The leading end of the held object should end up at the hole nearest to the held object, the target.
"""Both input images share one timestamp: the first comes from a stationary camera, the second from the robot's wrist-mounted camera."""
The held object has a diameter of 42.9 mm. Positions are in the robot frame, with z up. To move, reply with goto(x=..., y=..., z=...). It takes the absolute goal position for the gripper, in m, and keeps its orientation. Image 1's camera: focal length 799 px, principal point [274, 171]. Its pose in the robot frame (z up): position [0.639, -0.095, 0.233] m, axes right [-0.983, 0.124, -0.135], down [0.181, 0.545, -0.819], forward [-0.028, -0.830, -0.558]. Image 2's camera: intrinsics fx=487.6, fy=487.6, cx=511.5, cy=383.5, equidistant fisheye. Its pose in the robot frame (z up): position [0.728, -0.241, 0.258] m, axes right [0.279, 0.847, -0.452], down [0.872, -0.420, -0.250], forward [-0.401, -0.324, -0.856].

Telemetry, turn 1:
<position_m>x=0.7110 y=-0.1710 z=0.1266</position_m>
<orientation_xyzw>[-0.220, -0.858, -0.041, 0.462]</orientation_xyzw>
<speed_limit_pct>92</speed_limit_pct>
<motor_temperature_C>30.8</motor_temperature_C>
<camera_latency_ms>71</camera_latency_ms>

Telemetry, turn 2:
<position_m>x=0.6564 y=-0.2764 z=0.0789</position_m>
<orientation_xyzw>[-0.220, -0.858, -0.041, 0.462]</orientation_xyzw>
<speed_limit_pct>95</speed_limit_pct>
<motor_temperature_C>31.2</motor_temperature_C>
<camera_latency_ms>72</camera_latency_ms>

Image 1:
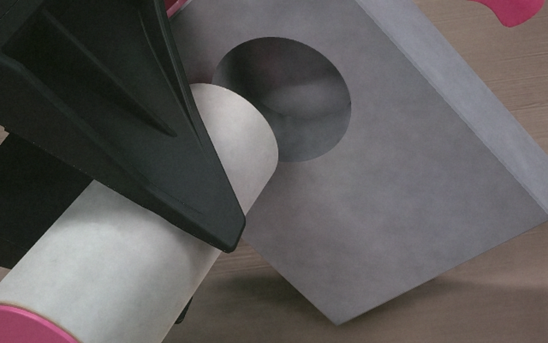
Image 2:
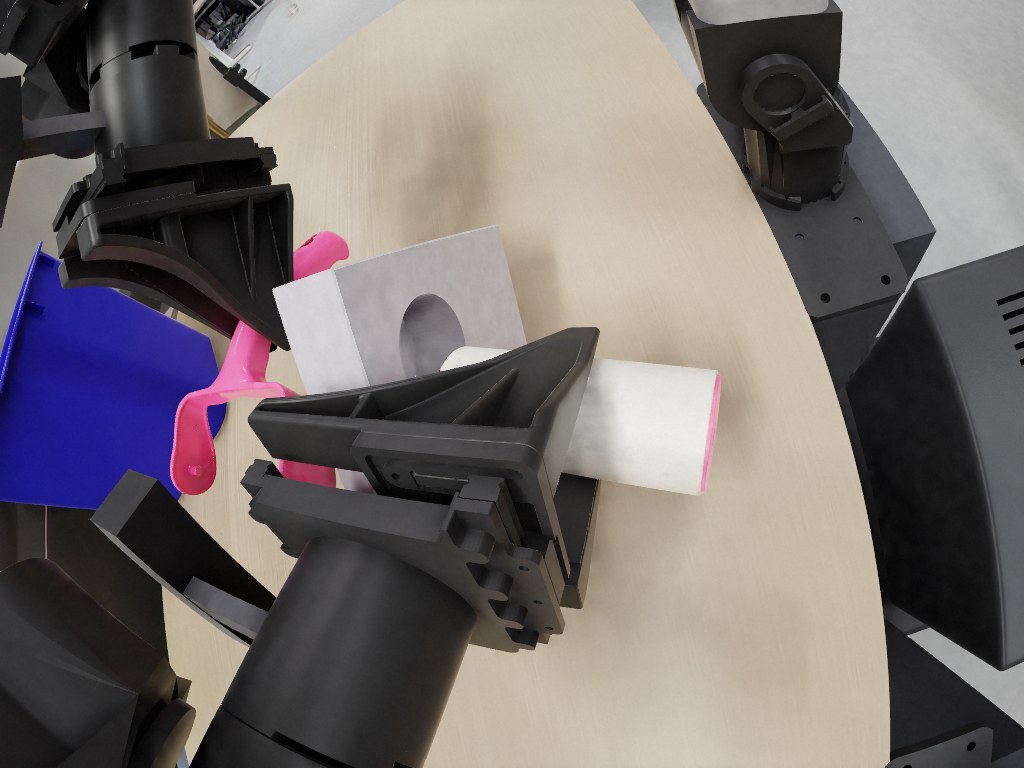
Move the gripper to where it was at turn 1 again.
goto(x=0.7110, y=-0.1710, z=0.1266)
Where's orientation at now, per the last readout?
[-0.220, -0.858, -0.041, 0.462]
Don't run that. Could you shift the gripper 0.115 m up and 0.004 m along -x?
goto(x=0.6524, y=-0.2764, z=0.1939)
